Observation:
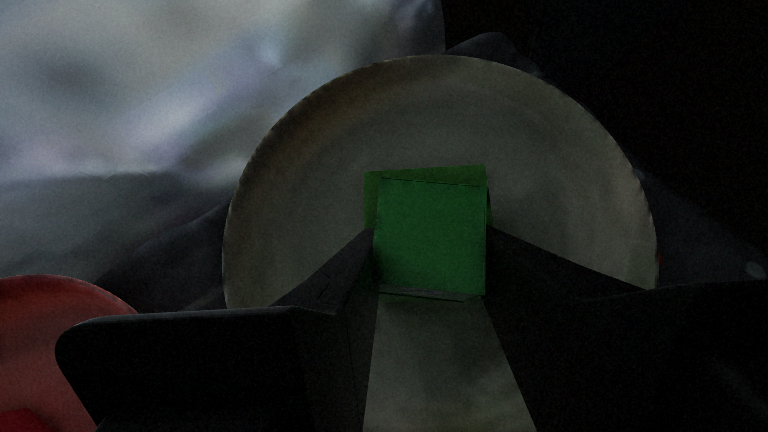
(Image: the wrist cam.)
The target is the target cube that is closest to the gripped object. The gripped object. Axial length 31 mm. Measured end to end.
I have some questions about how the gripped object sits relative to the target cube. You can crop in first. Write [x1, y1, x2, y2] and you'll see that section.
[280, 52, 660, 432]
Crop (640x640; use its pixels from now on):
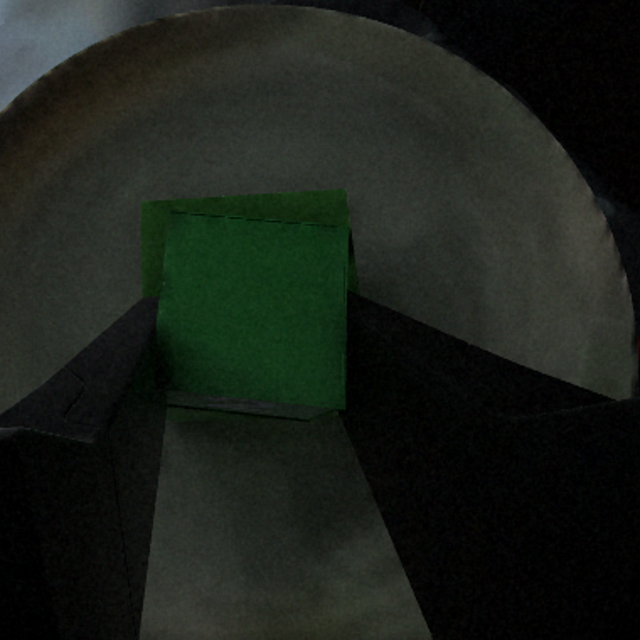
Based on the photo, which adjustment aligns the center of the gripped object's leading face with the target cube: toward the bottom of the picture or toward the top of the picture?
Up
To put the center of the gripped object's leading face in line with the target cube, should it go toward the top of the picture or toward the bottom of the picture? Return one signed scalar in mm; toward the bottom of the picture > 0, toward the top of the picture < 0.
-12.2
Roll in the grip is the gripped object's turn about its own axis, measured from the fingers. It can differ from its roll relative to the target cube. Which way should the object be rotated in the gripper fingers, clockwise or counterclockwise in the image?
Counterclockwise
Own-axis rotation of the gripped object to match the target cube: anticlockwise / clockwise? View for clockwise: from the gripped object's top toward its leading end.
Anticlockwise
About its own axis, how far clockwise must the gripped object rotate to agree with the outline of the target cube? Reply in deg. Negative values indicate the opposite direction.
-8
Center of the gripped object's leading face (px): (239, 341)
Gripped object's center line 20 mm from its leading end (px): (247, 318)
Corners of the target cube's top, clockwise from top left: (141, 200), (346, 187), (374, 398), (141, 405)
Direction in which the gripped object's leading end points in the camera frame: [0.03, 0.31, 0.95]
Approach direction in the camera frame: [0.10, 0.32, 0.94]
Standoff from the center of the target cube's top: 3.6 mm
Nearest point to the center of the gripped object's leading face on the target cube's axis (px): (249, 286)
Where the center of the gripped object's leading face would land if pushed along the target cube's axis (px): (239, 344)
